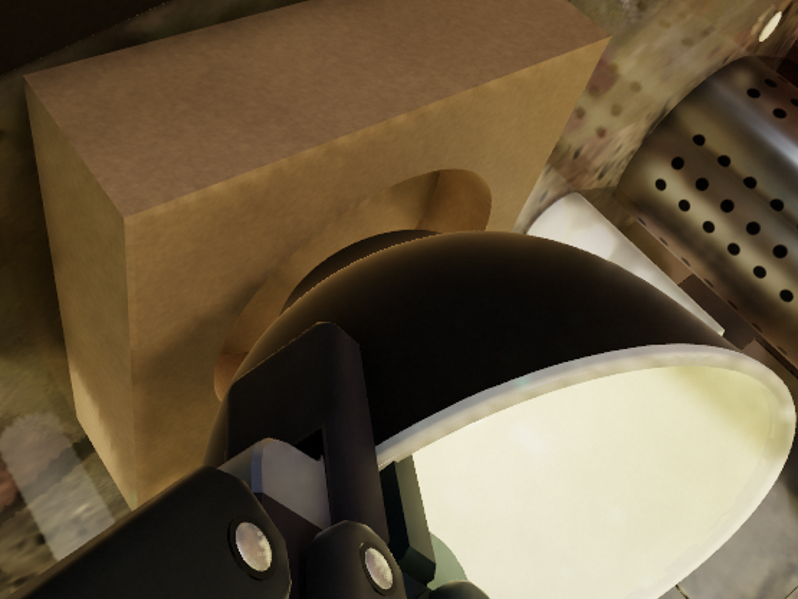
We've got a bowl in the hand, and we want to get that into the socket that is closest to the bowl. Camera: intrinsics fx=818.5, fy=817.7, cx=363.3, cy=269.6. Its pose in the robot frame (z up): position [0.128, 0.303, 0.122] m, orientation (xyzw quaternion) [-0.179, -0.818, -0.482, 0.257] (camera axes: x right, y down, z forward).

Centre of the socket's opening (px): [361, 299]
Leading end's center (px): [381, 315]
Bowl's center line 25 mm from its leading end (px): [422, 395]
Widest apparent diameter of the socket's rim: 343 px
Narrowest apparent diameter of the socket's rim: 133 px
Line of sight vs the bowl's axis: 51 deg
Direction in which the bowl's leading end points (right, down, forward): [-0.33, -0.65, 0.68]
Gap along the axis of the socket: 14.9 mm
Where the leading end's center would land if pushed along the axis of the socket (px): [344, 270]
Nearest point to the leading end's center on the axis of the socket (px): [395, 340]

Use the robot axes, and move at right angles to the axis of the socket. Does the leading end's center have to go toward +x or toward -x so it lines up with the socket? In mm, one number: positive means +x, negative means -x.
-4.0

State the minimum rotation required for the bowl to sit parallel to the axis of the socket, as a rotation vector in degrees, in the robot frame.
[-16, -15, 0]

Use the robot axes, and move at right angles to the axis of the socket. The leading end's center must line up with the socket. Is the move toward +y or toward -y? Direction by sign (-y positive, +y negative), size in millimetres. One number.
-20.9

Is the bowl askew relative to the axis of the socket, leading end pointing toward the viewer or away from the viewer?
Away

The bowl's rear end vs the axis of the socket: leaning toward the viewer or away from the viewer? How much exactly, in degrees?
Toward, 19 deg

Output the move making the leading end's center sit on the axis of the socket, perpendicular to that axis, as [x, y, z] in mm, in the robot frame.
[-4.0, 20.9, 0.0]

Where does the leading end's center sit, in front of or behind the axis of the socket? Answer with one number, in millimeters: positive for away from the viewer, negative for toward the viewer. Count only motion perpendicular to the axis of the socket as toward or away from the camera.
-21.3

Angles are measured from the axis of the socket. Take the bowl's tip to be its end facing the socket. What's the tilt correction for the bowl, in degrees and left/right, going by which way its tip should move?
10° left

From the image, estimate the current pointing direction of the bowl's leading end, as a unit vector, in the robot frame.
[-0.25, 0.27, -0.93]
